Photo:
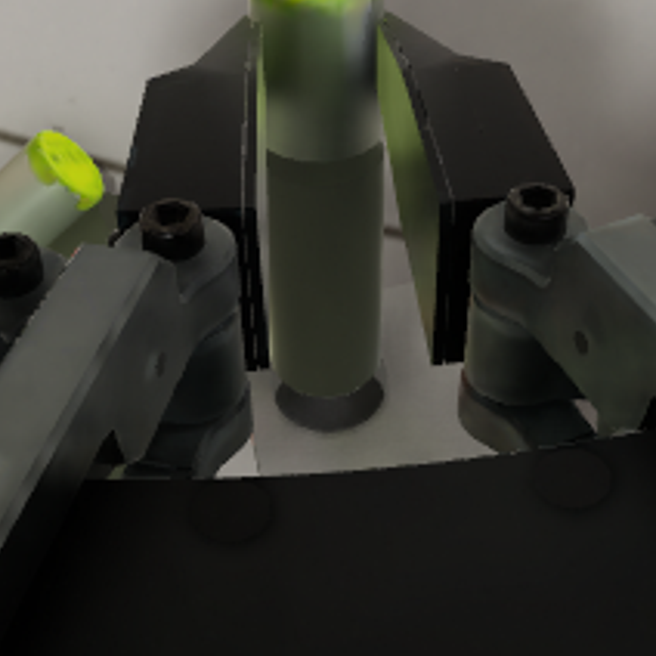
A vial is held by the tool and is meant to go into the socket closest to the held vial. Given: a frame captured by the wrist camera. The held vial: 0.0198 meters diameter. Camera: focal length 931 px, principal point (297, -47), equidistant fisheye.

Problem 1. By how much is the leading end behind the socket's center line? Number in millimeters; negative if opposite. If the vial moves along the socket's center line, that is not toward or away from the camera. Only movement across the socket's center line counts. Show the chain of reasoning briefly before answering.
Leading end at (326, 363), socket at (329, 380)
Gap along the axis ≈ 3.9 mm
Pushed straight in, it lands at (326, 372)
Its miss has a component of 7.5 px away from the viewer
Scale that way ≈ 4.68 px/mm
Offset = 7.5 / 4.68 = 1.6 mm
Final answer: 1.6
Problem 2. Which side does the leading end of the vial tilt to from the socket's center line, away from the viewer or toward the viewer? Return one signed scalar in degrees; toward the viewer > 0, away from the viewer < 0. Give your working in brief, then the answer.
Leading end at (326, 363)
50 mm back along its center line: (320, 132)
If it were straight, that would be at (319, 198)
The difference has a component of 75.8 px away from the viewer
At about 5.19 px/mm, that's 75.8 / 5.19 = 14.6 mm
Its tail end leans asin(14.6 / 50) = 17° that way, so its leading end points toward the viewer
Final answer: 17
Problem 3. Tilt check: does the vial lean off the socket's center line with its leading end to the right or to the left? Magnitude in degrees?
1 degree left
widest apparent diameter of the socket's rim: 119 px
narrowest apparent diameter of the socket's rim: 102 px
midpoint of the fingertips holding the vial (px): (316, 28)
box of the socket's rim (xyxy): [269, 330, 388, 432]
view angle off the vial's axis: 45 degrees
